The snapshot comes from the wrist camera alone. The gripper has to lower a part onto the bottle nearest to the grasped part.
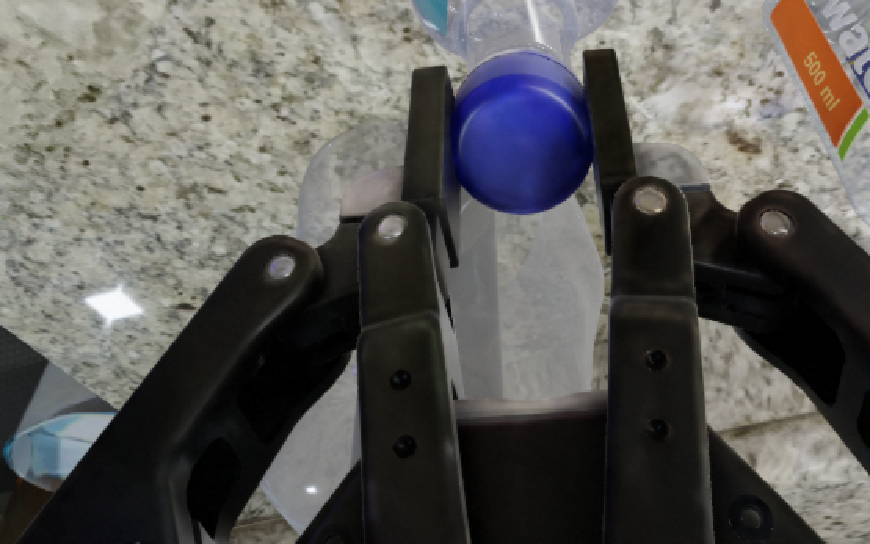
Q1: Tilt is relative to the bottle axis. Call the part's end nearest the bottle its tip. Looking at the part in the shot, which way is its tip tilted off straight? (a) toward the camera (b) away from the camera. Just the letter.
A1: b

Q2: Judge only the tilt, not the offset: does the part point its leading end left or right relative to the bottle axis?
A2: Right

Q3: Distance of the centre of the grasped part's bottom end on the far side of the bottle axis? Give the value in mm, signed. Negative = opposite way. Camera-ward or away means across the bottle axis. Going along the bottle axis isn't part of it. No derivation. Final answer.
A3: -1
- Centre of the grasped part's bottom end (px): (521, 113)
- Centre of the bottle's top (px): (520, 81)
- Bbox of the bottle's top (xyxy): [467, 40, 572, 119]
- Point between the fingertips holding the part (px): (516, 91)
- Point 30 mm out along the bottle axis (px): (528, 177)
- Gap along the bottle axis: 11 mm
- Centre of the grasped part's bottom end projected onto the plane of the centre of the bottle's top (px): (518, 80)
